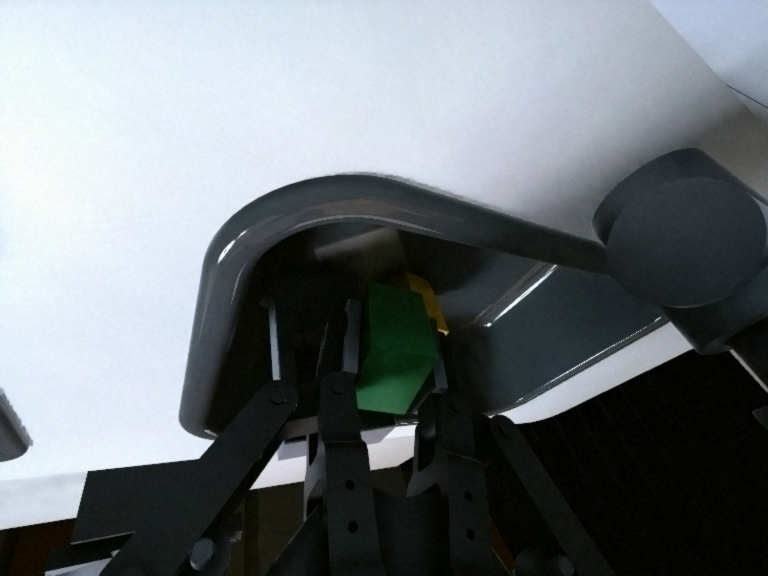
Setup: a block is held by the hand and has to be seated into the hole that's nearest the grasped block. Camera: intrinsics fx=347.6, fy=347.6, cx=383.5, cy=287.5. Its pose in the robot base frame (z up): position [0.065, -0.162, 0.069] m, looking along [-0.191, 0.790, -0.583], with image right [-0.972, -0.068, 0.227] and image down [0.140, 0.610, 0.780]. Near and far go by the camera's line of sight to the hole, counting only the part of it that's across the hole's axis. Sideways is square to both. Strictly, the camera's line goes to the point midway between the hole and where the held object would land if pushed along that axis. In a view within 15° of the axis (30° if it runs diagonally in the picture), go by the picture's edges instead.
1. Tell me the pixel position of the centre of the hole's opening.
(328,370)
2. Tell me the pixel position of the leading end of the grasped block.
(372,374)
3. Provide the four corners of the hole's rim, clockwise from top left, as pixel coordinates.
(292,333), (349,331), (366,409), (301,418)
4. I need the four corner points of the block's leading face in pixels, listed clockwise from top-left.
(345,338), (395,347), (404,415), (344,407)
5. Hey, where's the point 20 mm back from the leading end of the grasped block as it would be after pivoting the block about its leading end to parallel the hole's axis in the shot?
(387,352)
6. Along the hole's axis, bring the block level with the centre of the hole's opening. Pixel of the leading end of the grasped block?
(367,381)
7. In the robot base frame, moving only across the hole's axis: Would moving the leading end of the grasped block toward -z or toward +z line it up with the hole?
-z
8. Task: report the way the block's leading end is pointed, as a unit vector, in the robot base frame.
[0.31, 0.93, 0.20]
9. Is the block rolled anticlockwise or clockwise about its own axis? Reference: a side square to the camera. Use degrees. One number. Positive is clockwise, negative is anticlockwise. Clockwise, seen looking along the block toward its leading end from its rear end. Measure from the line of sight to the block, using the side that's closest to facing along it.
-22.9
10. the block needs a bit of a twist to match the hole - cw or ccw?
ccw
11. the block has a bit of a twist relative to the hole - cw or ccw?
cw
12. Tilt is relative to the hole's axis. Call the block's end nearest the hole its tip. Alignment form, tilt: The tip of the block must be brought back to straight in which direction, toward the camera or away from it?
The tip must be brought back 11.3° away from the camera.
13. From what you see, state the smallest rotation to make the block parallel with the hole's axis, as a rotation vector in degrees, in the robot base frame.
[-11, 3, 3]
